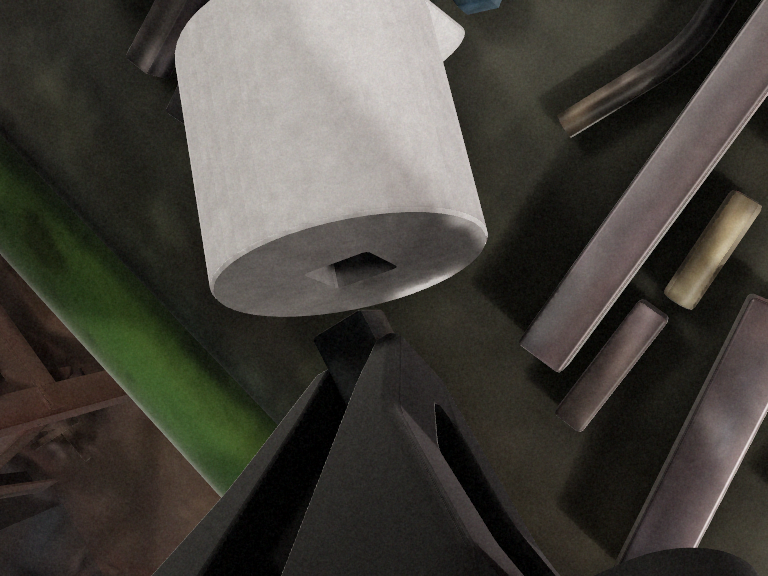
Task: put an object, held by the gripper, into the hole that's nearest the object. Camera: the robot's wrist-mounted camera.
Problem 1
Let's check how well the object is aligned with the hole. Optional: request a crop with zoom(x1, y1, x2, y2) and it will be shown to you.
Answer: zoom(250, 180, 460, 390)
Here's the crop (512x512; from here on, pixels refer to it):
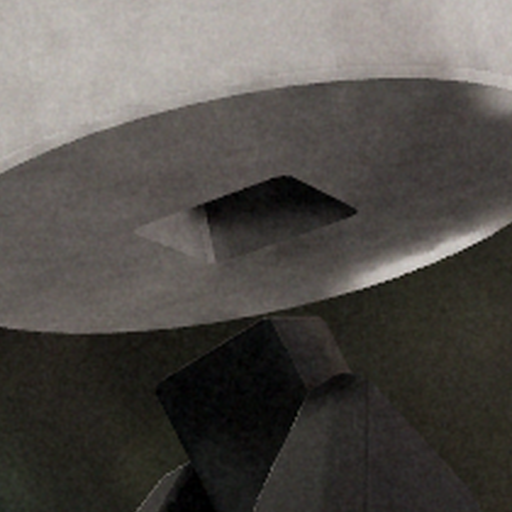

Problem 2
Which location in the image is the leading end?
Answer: [237, 347]

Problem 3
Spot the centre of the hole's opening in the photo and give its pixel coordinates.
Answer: [248, 221]

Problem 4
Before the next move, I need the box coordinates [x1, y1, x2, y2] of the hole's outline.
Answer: [128, 173, 362, 265]

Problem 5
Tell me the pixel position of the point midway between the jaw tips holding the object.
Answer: [315, 480]

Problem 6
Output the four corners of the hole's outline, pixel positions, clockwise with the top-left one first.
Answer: [128, 230], [285, 173], [362, 212], [214, 265]

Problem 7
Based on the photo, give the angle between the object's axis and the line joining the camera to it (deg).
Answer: 80°

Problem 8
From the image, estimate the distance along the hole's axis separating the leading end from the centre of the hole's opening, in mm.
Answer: 5.7 mm

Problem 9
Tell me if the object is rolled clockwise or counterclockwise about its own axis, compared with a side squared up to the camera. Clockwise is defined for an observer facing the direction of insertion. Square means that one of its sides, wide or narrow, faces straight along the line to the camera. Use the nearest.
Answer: counterclockwise

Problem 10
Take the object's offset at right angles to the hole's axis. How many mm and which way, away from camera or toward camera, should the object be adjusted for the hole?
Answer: 8.4 mm toward the camera.

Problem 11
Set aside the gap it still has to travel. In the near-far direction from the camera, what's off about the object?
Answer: It's too far from the camera.

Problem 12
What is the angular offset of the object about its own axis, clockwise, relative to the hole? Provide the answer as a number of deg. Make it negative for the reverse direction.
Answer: 1

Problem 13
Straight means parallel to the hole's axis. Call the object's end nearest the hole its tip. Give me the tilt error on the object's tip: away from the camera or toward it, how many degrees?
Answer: Toward the camera, 5°

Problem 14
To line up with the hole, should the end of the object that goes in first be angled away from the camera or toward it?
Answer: away

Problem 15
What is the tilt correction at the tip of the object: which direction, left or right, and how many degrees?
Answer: Right, 16°
